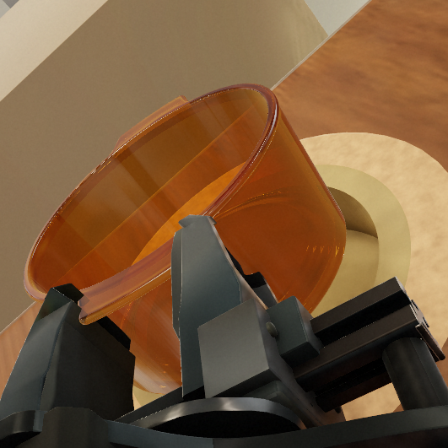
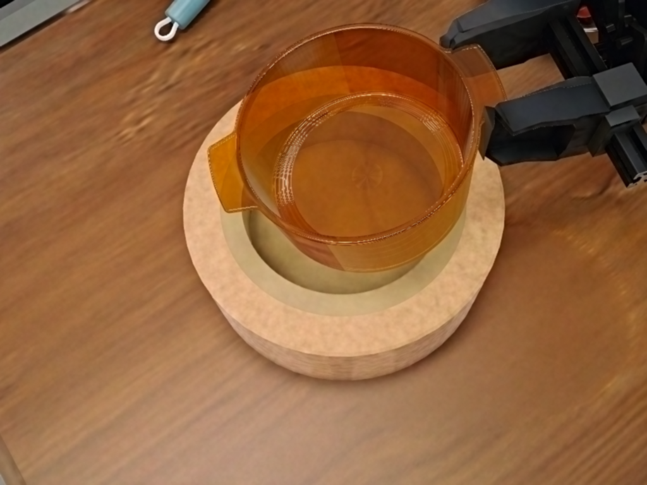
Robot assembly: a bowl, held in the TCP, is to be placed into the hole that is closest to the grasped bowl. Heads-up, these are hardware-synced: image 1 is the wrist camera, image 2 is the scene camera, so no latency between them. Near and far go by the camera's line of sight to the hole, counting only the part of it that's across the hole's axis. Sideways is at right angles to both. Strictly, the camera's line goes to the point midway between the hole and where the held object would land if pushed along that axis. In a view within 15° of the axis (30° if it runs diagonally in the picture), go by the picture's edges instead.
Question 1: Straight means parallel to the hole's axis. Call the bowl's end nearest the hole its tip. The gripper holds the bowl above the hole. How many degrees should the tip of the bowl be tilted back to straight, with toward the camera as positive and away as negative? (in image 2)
+2°

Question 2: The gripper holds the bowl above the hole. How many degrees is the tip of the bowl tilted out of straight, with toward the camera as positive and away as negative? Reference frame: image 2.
-2°

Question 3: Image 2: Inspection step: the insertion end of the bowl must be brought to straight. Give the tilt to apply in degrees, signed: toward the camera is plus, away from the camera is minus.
2°

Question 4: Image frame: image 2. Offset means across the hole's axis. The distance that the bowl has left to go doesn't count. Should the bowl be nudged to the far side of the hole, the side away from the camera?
No

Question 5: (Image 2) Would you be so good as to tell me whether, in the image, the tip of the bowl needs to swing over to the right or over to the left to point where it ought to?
It needs to swing 8° over to the left.

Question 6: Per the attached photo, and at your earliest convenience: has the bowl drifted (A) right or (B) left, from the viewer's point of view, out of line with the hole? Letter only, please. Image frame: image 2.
A

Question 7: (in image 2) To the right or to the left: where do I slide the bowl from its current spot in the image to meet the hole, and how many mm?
To the left, 10 mm
